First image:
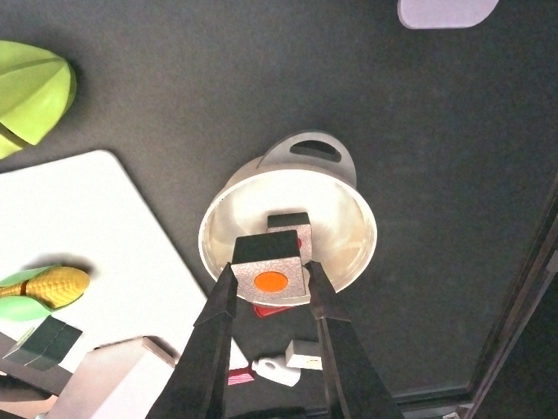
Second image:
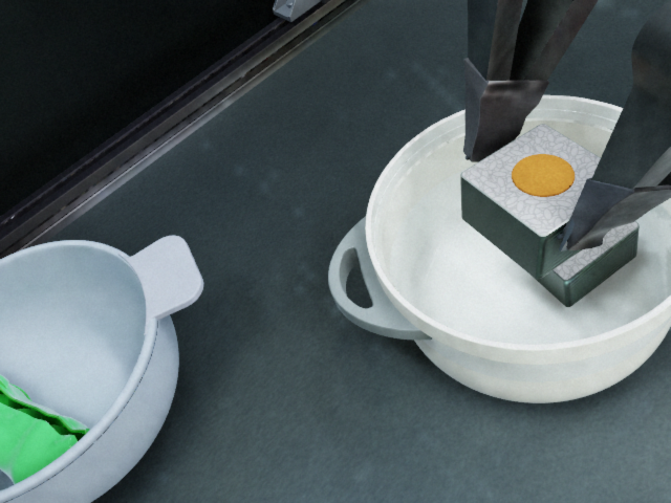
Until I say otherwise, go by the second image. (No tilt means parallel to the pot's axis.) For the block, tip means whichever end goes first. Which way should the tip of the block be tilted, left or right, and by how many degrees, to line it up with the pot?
Right, 5 degrees
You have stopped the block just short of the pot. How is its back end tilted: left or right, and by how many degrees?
Right, 5°
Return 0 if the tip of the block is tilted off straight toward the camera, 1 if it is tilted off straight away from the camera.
0
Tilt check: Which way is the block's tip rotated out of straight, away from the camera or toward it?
The tip is rotated 3° toward the camera.
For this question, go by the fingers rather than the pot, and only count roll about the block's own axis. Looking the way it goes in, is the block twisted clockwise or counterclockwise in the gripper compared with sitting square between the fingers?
It's twisted counterclockwise in the gripper.
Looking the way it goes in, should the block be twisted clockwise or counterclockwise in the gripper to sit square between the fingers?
It should be twisted clockwise in the gripper.
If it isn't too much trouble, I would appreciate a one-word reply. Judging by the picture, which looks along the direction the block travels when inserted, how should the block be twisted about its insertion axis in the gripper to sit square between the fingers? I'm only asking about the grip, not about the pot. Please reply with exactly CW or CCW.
CW
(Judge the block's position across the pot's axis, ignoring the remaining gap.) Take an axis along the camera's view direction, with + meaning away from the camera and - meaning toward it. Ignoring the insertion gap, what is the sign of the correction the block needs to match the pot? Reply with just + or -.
+
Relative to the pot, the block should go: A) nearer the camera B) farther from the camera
B
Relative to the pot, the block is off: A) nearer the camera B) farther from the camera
A
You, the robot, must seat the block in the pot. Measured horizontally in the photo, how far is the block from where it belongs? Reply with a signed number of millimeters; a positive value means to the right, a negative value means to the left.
+3.6 mm
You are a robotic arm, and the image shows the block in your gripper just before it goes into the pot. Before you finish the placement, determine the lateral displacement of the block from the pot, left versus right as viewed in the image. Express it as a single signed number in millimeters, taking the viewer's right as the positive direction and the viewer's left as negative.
+3.6 mm
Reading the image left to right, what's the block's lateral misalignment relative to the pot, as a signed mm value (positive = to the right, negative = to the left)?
+3.6 mm
